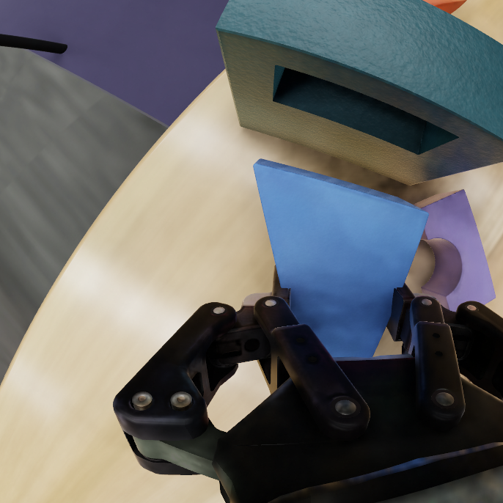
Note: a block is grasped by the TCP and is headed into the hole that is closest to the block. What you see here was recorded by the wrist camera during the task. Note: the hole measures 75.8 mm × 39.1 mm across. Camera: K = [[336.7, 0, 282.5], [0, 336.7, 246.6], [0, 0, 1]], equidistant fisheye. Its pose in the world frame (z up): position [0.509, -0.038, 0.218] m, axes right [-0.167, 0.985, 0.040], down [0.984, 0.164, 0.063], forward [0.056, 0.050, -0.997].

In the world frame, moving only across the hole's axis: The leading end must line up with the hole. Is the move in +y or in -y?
-y

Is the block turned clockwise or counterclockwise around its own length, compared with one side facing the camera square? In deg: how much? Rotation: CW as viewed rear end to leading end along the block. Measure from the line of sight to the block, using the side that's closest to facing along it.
clockwise, 12°

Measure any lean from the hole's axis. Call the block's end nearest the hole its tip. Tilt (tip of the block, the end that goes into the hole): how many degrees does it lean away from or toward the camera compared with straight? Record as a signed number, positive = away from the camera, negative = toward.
-14°

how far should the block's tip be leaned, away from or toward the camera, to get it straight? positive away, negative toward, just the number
+14°

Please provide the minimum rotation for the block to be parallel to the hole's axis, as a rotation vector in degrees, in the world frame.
[-2, -14, -3]

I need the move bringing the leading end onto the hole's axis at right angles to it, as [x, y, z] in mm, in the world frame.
[-0.3, -1.7, 10.2]

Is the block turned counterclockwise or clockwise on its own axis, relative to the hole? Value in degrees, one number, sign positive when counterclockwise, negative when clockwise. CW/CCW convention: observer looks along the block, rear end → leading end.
-2

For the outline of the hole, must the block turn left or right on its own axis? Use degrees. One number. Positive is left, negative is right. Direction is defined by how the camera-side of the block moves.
2

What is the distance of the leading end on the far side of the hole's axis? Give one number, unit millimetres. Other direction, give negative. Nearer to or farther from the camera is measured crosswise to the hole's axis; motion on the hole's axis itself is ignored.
10

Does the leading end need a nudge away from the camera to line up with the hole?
no

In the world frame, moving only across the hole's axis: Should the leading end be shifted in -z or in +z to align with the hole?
+z

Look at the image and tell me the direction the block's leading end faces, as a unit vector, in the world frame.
[-0.97, 0.08, 0.24]

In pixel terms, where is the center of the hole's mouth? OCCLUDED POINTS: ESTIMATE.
[359, 114]

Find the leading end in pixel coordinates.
[339, 181]

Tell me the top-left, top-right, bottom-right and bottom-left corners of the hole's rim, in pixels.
[274, 64], [459, 137], [418, 155], [272, 101]

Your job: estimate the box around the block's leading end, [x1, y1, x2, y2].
[253, 157, 430, 213]

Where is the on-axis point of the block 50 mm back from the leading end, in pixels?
[308, 284]

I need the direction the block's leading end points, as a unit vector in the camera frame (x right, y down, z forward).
[0.25, -0.92, -0.29]

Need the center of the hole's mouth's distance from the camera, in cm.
14.6 cm

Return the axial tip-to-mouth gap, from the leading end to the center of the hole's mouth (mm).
29 mm

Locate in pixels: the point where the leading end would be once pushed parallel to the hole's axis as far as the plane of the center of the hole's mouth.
[357, 122]

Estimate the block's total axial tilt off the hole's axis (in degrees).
14°
